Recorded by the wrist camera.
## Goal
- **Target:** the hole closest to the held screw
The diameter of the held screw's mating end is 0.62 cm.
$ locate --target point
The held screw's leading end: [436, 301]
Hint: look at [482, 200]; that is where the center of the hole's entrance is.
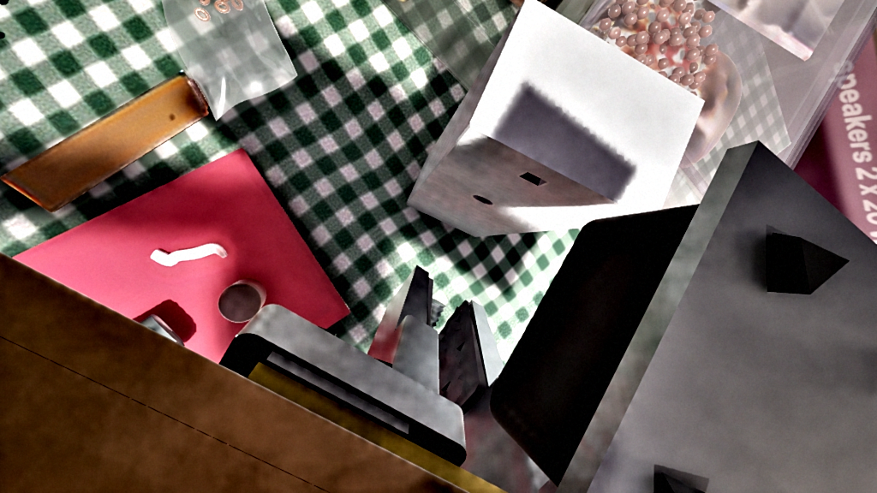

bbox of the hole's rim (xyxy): [472, 195, 493, 204]
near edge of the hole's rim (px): [483, 197]
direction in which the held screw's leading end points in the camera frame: [0.45, -0.89, -0.06]
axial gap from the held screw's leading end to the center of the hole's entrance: 34 mm
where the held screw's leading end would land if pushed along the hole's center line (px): [482, 198]
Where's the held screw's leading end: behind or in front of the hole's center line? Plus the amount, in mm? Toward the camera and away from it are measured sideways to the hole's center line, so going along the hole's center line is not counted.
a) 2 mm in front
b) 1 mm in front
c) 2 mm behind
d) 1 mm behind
a
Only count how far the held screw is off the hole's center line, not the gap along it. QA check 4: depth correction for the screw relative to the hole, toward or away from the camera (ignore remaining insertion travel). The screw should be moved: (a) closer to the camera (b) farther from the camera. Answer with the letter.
b
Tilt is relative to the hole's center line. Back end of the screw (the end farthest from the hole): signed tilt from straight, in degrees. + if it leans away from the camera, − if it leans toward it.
7°
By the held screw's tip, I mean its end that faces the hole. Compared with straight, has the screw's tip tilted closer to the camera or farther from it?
Closer to the camera.
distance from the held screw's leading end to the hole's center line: 2 mm
